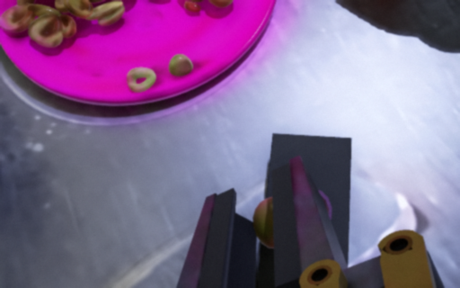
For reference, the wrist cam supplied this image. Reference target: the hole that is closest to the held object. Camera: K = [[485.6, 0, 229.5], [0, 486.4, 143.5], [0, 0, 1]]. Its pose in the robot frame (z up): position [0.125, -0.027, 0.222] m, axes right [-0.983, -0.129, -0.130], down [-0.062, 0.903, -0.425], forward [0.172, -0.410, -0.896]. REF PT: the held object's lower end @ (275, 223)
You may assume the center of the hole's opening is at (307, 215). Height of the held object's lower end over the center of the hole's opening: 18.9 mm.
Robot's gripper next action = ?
Tilt the held object's top 5° right and 2° farther from the camera, pivoting on its lower end. Shift the held object 13.2 mm right and 8.5 mm farther from the camera. Then guide it straight in.
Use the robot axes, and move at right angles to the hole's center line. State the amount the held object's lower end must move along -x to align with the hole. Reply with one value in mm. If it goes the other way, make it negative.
12.1
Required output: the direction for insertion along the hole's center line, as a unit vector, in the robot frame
[0.00, 0.00, -1.00]
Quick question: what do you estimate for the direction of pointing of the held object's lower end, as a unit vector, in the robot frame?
[-0.08, -0.05, -1.00]
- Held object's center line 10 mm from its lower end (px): (272, 216)
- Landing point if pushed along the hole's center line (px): (277, 235)
